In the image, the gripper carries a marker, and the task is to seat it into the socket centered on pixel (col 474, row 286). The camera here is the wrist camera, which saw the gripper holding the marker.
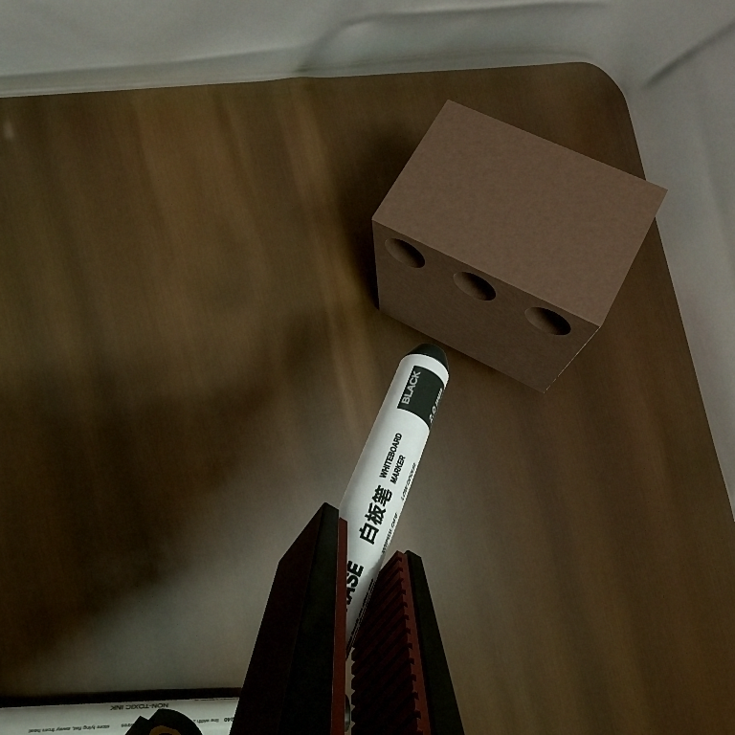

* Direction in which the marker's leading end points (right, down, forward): [0.35, -0.75, 0.56]
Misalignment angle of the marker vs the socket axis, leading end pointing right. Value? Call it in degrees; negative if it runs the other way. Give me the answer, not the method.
-6.6
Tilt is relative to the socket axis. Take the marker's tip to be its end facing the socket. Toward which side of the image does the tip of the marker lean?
Left
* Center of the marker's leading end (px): (431, 352)
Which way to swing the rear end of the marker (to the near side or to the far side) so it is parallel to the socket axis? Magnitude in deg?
19.3° to the far side
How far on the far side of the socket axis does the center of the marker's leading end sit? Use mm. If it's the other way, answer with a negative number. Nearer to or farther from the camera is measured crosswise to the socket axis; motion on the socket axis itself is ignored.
-13
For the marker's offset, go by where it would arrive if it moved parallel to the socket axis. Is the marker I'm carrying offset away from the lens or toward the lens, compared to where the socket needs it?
It's offset toward the lens.
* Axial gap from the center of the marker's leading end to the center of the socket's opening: 35 mm
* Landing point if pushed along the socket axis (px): (478, 269)
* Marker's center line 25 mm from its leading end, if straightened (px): (395, 416)
